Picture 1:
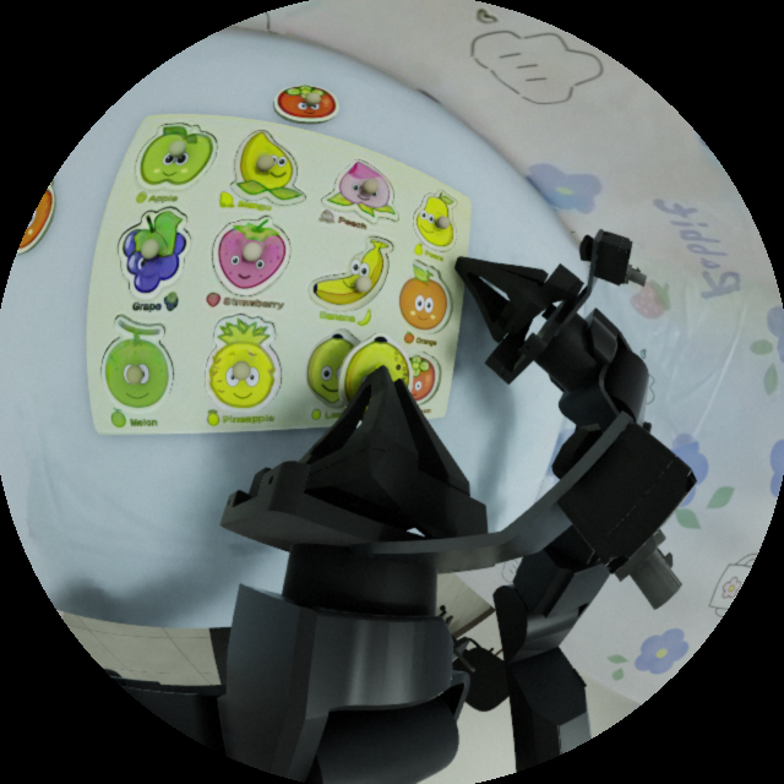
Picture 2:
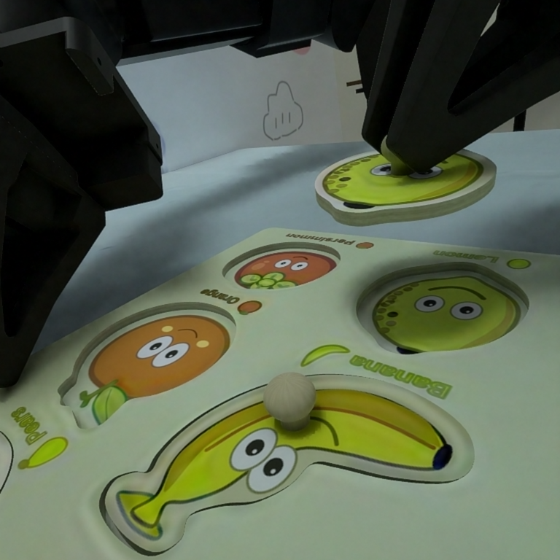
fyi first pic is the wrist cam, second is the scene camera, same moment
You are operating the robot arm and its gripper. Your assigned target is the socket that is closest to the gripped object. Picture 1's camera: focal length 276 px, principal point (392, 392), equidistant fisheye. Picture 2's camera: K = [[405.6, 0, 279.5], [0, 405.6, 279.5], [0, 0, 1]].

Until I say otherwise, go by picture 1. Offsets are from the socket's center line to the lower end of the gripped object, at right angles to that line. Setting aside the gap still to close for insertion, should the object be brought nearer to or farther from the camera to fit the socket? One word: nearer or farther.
nearer

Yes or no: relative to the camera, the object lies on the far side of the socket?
Yes

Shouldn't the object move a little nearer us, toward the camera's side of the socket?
Yes

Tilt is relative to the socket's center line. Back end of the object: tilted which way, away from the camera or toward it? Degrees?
Toward the camera, 7°

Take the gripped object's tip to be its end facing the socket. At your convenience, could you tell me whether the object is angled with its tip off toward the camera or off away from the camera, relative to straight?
Away
